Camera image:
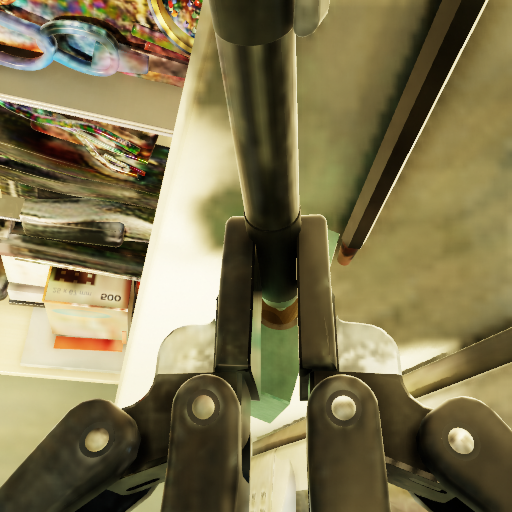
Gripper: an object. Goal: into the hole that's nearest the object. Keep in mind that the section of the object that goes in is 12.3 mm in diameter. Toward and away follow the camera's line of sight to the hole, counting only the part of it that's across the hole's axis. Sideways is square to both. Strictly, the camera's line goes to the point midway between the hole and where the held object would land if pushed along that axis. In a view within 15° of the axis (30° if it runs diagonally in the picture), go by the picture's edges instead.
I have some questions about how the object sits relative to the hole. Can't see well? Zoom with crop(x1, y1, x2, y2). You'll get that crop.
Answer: crop(230, 210, 430, 410)
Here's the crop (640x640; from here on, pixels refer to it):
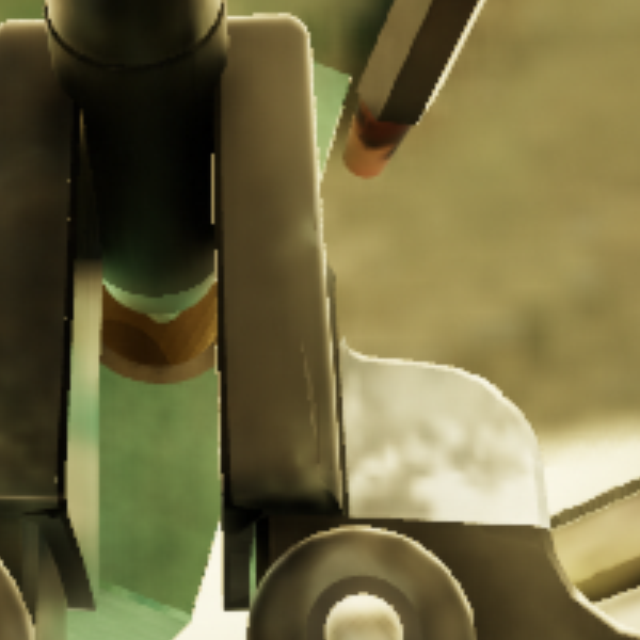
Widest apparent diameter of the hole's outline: 148 px
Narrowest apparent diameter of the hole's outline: 130 px
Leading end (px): [163, 311]
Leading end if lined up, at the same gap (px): [159, 285]
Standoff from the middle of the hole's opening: 0.3 cm
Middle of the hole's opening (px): [152, 297]

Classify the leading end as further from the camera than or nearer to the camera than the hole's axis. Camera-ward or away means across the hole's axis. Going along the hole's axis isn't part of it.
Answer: Nearer

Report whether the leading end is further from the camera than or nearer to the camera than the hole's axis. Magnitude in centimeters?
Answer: Nearer, 0.2 cm
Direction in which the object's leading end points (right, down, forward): [0.09, 0.56, 0.82]

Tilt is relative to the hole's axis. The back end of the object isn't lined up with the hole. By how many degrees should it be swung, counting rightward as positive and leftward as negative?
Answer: +15°
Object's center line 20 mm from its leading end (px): [152, 190]
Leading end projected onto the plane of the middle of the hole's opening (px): [157, 322]
